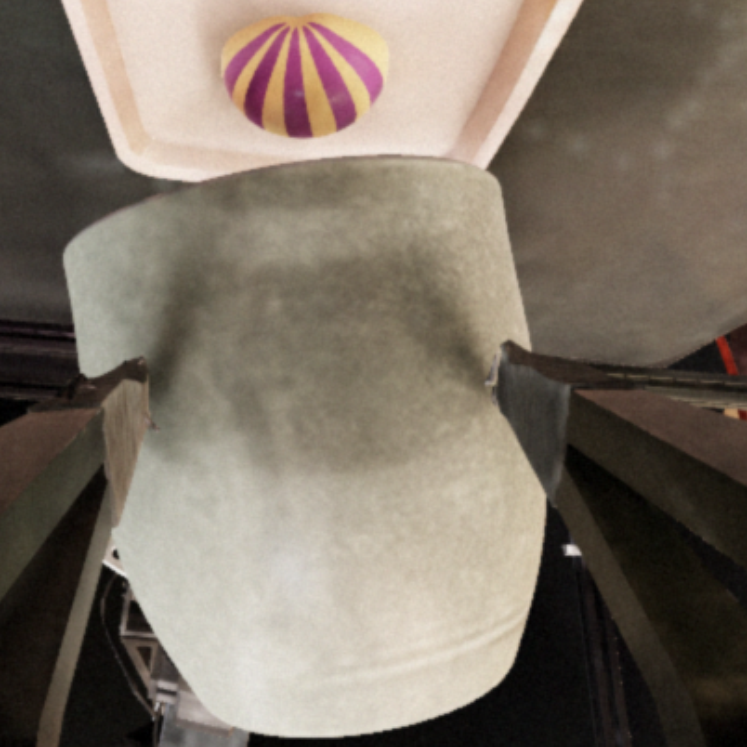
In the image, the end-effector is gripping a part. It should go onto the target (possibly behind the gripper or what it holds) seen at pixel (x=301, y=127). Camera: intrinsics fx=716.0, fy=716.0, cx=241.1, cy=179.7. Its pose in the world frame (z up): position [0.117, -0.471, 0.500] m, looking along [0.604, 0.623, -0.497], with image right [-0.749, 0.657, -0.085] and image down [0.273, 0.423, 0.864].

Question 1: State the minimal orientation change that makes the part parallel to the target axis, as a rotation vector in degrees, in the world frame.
[17, 3, 0]
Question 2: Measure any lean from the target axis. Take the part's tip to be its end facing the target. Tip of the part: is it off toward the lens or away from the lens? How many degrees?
Toward the lens, 12°
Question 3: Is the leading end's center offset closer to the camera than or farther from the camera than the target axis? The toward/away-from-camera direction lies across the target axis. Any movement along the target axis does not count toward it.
closer
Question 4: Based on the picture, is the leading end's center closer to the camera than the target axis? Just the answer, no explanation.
yes
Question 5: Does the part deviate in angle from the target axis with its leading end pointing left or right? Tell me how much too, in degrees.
13 deg left
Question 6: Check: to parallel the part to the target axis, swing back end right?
no
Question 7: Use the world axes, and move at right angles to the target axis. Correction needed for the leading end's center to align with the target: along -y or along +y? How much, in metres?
0.004 m +y
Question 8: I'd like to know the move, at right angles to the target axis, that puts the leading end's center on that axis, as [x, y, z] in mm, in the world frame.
[-1.5, 4.3, 0.0]
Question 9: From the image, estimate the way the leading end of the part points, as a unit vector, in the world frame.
[0.04, -0.29, -0.96]
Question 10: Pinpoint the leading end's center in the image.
(282, 231)
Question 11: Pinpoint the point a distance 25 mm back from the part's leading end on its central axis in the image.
(296, 316)
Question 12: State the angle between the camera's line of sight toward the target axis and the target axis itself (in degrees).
56
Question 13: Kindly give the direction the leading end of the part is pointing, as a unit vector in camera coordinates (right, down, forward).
[-0.14, -0.94, 0.32]
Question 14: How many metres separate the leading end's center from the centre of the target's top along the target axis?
0.039 m
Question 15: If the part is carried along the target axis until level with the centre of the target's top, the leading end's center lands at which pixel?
(289, 122)
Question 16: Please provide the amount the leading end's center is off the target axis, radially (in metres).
0.005
